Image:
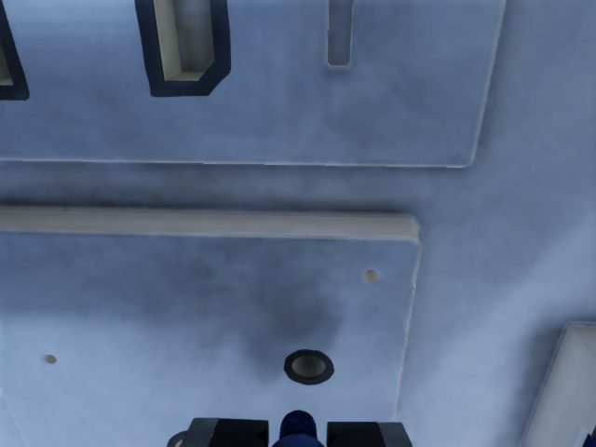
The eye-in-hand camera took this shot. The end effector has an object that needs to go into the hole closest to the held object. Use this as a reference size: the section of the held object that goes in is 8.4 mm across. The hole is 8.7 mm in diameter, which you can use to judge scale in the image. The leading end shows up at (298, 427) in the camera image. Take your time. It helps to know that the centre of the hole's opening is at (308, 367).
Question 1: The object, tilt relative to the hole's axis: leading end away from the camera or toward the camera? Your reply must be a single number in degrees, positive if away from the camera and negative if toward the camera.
+33
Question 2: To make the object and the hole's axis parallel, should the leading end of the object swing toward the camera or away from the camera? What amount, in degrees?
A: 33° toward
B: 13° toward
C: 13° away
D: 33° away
A
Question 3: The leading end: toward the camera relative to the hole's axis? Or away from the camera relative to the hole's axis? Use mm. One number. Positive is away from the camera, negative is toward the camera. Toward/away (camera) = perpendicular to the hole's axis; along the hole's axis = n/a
+4.3
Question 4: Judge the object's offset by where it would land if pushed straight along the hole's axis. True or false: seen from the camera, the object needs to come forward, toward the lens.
True
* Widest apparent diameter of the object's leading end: 37 px
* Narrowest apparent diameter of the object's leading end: 35 px
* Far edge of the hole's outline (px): (308, 380)
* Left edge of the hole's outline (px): (291, 366)
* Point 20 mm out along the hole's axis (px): (306, 438)
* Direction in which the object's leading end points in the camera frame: [0.03, 0.09, 1.00]
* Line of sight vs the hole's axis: 46°
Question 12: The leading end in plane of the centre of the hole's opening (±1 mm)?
No
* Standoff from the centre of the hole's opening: 14.2 mm
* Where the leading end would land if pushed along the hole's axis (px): (300, 379)
